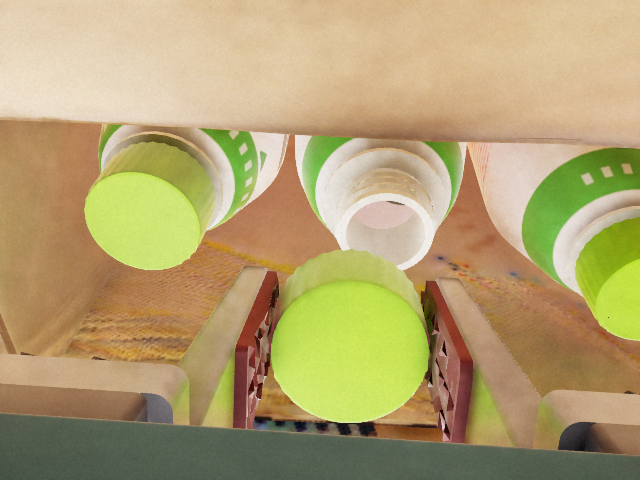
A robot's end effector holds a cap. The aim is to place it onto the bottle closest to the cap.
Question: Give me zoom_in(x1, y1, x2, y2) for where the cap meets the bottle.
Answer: zoom_in(190, 100, 520, 430)
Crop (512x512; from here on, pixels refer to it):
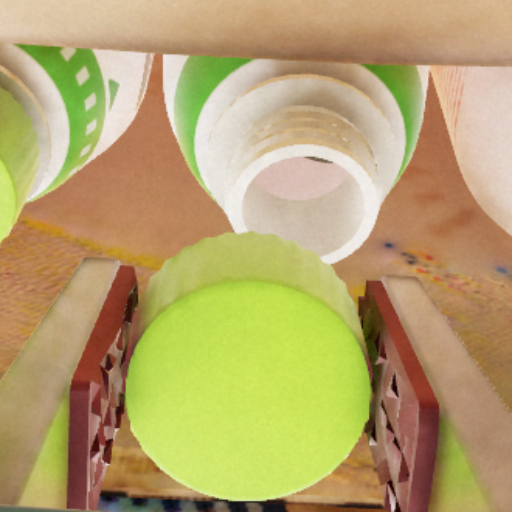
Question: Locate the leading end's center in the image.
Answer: [245, 339]
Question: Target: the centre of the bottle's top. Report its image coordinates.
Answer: [303, 209]
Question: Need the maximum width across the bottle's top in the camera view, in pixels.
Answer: 147 px
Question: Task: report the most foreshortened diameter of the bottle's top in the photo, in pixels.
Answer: 123 px
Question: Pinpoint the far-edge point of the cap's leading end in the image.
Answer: [249, 440]
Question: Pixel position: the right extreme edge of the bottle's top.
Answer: [378, 208]
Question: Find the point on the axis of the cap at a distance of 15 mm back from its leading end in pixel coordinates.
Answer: [247, 391]
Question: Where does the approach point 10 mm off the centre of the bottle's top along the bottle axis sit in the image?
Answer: [305, 243]
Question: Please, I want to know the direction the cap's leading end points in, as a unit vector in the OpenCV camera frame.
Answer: [0.03, -0.30, 0.95]
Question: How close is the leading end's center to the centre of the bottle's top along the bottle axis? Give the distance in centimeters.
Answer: 3.4 cm
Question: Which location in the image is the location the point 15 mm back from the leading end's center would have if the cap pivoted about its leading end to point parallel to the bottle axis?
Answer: [243, 419]
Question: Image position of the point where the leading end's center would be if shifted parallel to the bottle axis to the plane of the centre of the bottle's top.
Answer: [248, 207]
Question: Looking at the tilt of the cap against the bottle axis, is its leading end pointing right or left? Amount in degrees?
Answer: Left, 2°
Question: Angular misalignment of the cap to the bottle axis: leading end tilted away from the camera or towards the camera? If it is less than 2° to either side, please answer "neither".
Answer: Away
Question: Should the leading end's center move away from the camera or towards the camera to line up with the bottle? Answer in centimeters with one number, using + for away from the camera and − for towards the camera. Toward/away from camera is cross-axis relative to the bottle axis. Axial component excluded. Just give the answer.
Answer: 0.1
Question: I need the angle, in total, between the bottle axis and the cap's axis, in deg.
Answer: 16°
